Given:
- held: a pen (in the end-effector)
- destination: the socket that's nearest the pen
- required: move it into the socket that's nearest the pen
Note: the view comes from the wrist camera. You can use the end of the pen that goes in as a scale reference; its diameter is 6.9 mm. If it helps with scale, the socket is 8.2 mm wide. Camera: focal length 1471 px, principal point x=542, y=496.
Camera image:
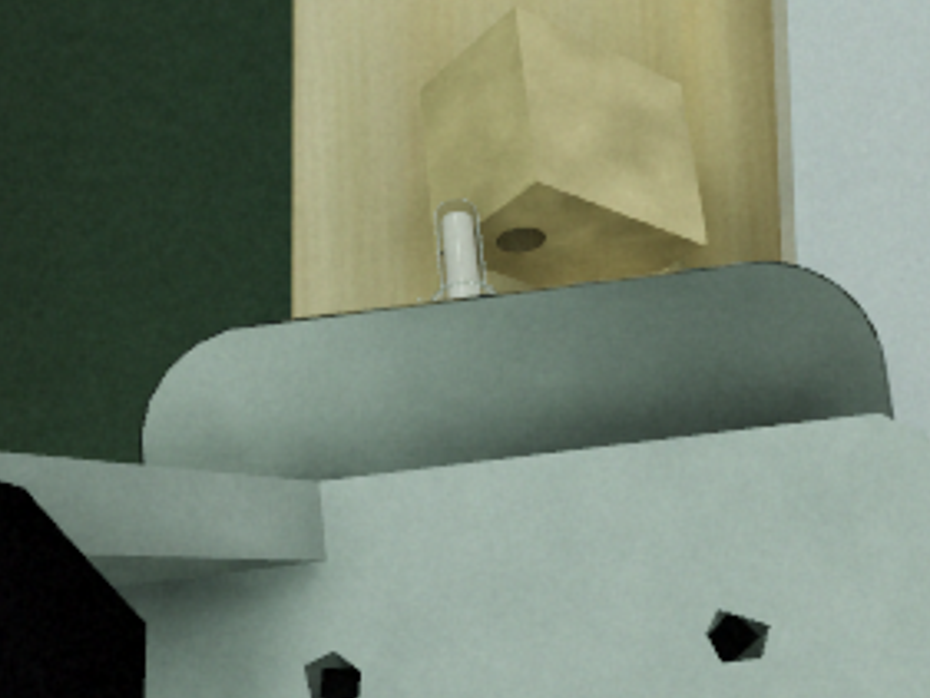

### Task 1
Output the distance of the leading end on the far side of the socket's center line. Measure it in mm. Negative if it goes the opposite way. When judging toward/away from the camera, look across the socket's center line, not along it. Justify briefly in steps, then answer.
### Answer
Leading end at x=455, y=209, socket at x=521, y=240
Gap along the axis ≈ 0.3 mm
Pushed straight in, it lands at x=455, y=207
Its miss has a component of 39.5 px to the near side
Scale that way ≈ 3.25 px/mm
Offset = 39.5 / 3.25 = 12.2 mm
=> -12.2

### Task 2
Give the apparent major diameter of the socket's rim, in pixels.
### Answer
50 px

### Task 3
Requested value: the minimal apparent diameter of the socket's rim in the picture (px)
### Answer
25 px

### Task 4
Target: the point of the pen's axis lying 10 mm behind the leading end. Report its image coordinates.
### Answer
x=461, y=262

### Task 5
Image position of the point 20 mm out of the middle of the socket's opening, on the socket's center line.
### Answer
x=534, y=349

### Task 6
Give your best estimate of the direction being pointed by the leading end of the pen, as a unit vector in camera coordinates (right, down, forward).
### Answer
[-0.11, -0.90, 0.41]

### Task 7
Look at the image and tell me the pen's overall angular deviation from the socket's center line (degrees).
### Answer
4 deg
